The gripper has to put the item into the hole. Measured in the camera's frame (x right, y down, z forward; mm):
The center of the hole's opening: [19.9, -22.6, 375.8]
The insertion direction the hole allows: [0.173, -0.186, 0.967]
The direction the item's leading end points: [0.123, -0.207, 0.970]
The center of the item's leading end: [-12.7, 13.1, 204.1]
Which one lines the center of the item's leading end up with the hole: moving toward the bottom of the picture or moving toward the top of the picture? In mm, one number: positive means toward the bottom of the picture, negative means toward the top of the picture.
-2.6
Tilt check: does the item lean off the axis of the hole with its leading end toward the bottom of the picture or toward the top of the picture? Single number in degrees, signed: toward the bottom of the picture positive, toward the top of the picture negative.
-1
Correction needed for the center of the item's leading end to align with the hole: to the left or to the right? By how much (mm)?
right, 1.8 mm
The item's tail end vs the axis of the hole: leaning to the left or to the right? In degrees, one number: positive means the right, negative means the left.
3
